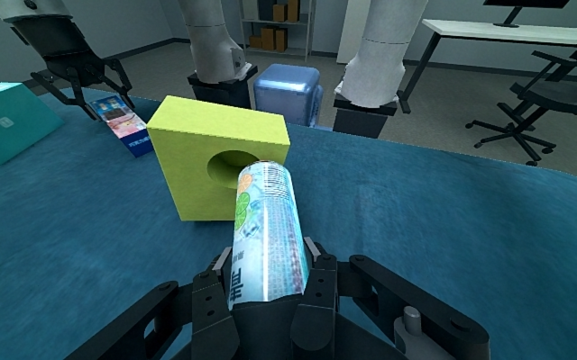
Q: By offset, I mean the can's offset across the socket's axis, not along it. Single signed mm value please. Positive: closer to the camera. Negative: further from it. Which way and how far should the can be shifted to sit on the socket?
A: 5
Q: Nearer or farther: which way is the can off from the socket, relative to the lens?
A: Farther
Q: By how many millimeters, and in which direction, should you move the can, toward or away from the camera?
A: 5 mm toward the camera
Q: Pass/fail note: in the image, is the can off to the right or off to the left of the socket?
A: Off to the right
